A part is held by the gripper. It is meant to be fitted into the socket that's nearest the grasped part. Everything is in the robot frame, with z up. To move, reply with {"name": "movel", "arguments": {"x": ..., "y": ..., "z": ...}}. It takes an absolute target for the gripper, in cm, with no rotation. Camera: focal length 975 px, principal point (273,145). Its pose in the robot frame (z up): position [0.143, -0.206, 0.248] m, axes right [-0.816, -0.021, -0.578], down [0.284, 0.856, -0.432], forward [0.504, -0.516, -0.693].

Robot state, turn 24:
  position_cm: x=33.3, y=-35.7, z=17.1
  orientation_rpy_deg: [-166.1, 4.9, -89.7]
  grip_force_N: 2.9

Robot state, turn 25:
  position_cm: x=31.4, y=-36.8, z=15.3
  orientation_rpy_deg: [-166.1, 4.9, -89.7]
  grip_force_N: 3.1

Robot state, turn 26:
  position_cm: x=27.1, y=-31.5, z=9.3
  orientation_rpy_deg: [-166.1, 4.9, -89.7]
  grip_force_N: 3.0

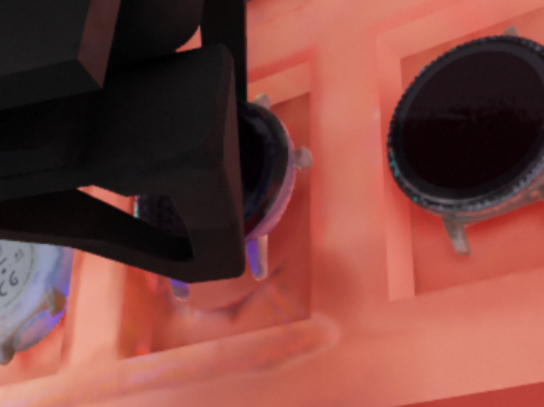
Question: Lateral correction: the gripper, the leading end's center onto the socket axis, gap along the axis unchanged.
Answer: {"name": "movel", "arguments": {"x": 27.8, "y": -31.5, "z": 9.3}}
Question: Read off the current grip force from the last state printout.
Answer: 3.0 N
